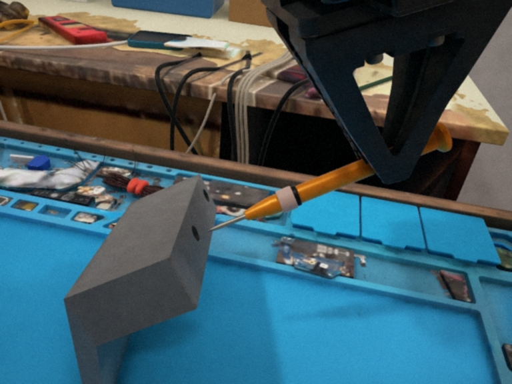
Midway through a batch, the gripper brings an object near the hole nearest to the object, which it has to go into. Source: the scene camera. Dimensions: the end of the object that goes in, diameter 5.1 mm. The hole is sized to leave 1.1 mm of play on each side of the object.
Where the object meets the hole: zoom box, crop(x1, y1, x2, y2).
crop(180, 190, 280, 290)
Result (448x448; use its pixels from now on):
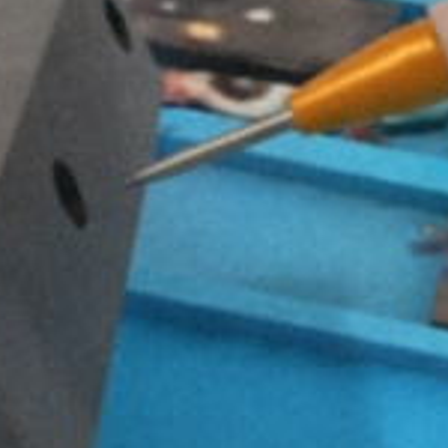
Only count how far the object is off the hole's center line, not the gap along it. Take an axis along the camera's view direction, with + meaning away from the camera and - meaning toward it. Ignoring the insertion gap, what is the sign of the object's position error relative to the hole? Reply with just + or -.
+
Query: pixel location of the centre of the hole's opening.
[69, 194]
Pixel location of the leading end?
[125, 184]
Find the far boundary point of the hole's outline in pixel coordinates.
[80, 190]
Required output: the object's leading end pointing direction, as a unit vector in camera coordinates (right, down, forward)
[-0.93, 0.38, 0.04]
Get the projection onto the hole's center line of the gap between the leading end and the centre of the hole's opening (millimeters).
5
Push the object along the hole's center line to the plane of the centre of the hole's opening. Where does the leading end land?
[82, 201]
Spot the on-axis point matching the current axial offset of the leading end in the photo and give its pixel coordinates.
[113, 177]
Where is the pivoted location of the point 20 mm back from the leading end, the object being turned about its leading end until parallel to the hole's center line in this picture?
[311, 111]
